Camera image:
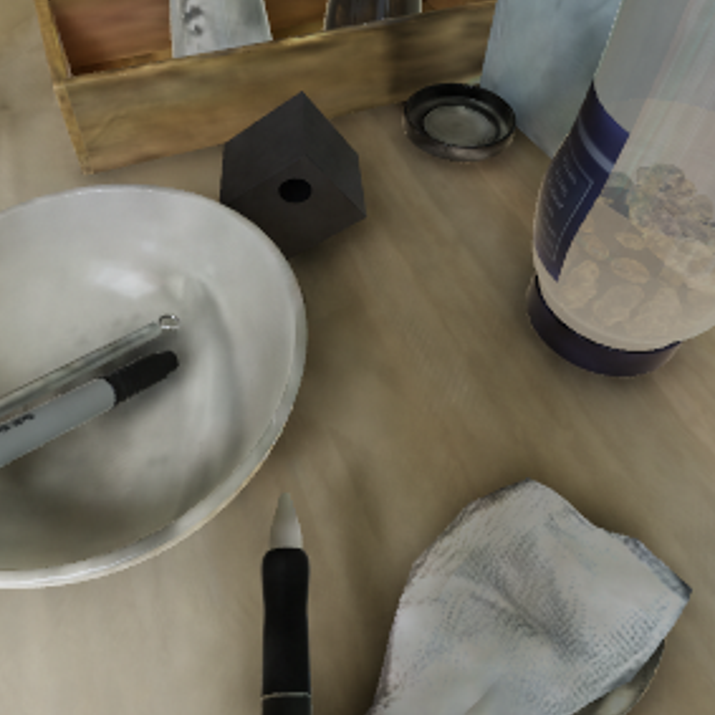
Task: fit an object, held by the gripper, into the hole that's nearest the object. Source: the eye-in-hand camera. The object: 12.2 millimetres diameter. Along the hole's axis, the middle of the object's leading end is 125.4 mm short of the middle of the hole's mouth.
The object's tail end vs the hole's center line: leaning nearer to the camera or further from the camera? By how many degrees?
0 degrees

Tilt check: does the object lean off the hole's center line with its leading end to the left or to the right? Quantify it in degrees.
0 degrees

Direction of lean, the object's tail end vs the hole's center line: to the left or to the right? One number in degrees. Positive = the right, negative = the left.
0
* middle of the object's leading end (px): (285, 494)
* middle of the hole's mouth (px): (295, 191)
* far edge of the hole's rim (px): (295, 203)
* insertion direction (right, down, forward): [-0.06, -0.75, 0.66]
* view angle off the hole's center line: 42 degrees
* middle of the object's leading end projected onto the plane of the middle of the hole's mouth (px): (281, 186)
